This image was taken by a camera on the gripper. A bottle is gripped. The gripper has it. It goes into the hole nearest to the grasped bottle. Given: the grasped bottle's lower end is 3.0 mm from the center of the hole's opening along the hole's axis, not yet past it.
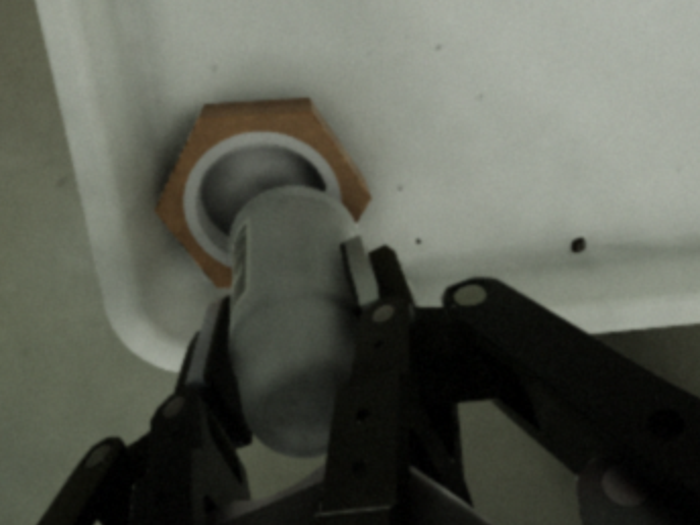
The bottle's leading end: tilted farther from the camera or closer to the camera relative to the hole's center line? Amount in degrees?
farther, 1°
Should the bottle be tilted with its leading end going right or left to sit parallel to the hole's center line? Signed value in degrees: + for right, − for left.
0
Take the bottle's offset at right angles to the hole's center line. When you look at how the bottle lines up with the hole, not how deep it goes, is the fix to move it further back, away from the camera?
No
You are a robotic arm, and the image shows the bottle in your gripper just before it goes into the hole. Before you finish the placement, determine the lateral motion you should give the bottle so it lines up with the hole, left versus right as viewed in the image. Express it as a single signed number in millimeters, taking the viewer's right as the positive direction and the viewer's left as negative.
-11 mm
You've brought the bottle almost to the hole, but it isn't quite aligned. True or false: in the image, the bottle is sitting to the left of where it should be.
False
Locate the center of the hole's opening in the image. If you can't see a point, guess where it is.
x=262, y=205
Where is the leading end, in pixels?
x=293, y=244
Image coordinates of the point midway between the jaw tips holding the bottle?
x=296, y=288
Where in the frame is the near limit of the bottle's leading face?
x=294, y=184
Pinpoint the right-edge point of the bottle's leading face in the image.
x=358, y=244
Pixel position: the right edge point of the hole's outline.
x=329, y=205
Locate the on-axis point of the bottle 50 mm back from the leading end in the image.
x=300, y=345
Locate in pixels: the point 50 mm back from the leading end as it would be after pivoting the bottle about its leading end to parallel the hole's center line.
x=299, y=349
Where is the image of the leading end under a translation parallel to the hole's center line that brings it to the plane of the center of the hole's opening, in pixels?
x=293, y=239
